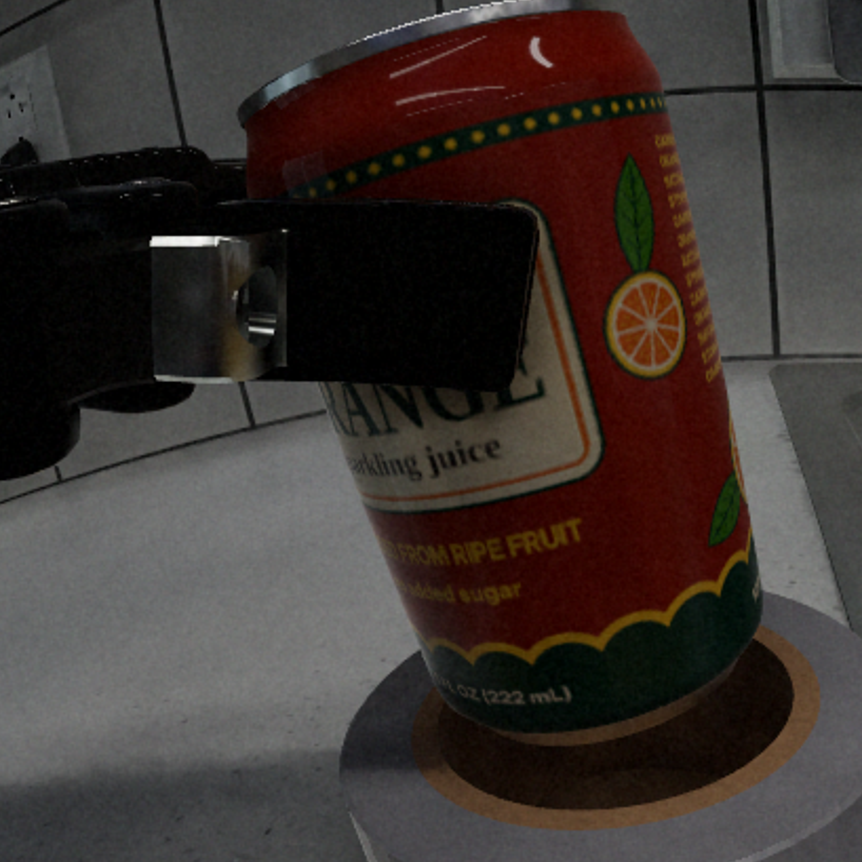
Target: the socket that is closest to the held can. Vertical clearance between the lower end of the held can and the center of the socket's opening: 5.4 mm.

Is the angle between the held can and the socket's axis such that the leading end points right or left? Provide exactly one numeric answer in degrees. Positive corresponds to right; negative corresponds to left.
6.9
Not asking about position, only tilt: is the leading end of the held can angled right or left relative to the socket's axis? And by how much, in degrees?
Right, 6.9°
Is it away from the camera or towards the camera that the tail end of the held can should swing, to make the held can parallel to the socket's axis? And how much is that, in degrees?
Away, 0.9°
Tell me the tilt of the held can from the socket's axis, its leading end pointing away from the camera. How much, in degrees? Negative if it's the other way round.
0.9
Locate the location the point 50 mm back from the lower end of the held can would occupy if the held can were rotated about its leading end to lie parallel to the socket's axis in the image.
x=566, y=384
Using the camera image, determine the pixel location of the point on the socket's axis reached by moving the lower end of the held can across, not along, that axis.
x=609, y=670
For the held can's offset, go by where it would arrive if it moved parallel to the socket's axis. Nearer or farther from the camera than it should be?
farther
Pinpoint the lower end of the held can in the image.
x=606, y=663
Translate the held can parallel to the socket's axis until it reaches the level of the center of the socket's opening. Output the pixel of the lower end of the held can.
x=609, y=688
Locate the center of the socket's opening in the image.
x=612, y=696
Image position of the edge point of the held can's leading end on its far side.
x=597, y=601
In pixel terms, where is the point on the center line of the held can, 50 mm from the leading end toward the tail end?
x=527, y=393
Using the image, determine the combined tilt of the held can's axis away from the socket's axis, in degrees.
6.9°
